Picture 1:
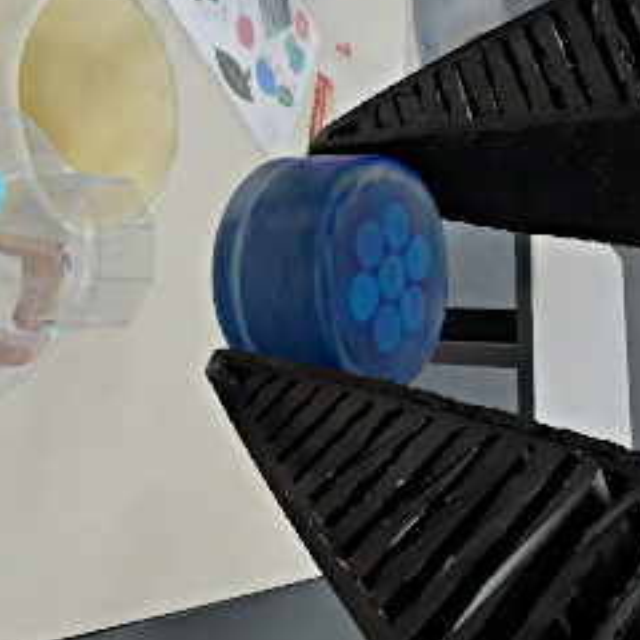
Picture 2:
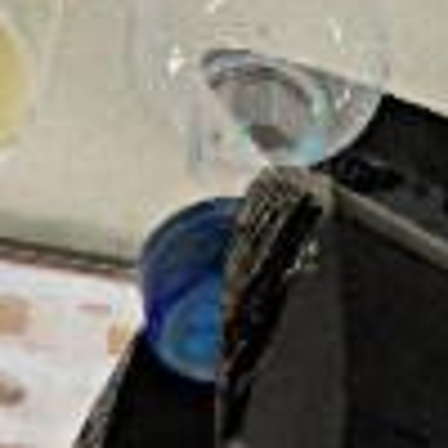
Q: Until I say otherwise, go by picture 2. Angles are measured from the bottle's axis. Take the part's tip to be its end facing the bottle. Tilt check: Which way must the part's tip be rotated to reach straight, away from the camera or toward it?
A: The tip must be rotated 3° toward the camera.
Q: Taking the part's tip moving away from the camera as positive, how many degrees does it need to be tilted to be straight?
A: -3°
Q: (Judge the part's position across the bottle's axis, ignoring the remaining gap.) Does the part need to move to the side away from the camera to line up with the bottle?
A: Yes
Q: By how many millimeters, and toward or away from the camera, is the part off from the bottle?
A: 2.2 mm toward the camera.
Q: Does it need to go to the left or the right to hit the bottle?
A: right
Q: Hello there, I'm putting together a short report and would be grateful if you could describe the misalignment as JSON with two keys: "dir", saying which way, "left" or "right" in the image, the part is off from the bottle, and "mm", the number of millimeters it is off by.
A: {"dir": "left", "mm": 3.3}
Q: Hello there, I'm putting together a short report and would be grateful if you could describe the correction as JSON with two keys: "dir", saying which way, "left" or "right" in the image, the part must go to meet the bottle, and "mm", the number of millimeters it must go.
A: {"dir": "right", "mm": 3.3}
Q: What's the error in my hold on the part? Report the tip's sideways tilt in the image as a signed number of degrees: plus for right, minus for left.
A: -12°
